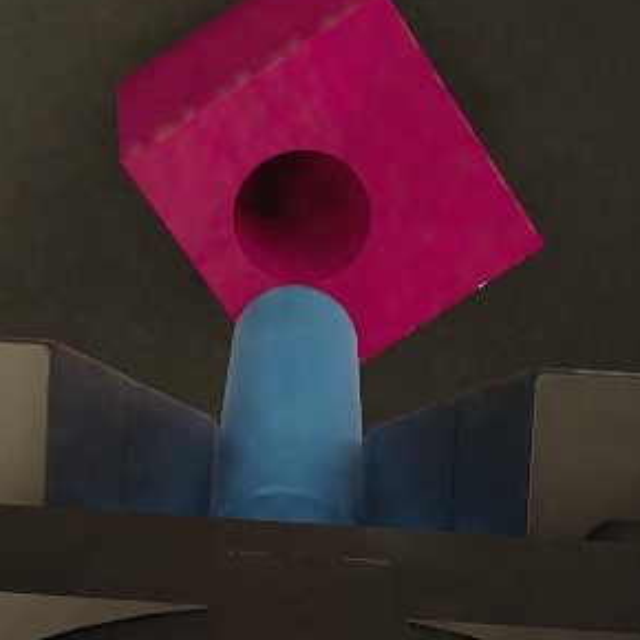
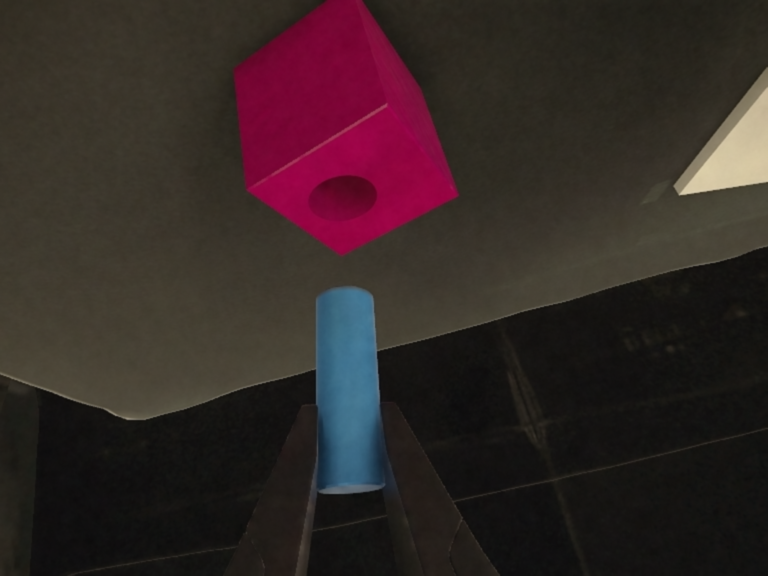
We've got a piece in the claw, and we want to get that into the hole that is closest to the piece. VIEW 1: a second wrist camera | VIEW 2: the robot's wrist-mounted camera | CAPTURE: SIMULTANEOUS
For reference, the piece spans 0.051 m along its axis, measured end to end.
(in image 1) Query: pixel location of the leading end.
(295, 341)

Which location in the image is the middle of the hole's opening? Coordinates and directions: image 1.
(302, 217)

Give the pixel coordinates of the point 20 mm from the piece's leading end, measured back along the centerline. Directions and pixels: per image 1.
(293, 413)

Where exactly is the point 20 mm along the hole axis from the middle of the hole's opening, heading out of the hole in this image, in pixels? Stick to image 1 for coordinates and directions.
(321, 263)

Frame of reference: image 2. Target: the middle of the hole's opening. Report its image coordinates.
(343, 199)

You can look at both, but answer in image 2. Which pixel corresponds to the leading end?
(344, 297)

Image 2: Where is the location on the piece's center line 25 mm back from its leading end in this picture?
(348, 383)

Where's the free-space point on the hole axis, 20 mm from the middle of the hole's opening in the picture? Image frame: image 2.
(355, 255)

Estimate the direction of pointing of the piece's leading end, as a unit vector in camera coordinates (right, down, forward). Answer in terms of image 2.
[-0.07, -0.88, 0.47]

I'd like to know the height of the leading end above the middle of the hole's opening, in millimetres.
28.9

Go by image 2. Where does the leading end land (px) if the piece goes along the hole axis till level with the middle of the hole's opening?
(328, 216)

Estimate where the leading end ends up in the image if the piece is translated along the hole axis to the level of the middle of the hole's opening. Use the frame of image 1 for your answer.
(271, 264)

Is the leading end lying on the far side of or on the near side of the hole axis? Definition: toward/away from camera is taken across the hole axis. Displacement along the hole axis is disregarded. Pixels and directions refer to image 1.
far side

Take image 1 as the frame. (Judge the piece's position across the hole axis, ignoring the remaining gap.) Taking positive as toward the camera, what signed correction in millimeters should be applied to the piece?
+5.3 mm

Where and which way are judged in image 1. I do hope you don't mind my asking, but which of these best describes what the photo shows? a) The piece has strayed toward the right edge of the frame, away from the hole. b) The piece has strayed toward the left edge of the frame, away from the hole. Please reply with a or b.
b

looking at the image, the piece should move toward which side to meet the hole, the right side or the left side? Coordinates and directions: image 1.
the right side

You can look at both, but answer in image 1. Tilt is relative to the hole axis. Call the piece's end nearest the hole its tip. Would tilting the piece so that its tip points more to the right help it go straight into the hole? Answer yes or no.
no

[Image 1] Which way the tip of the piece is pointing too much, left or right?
It points too much to the right.
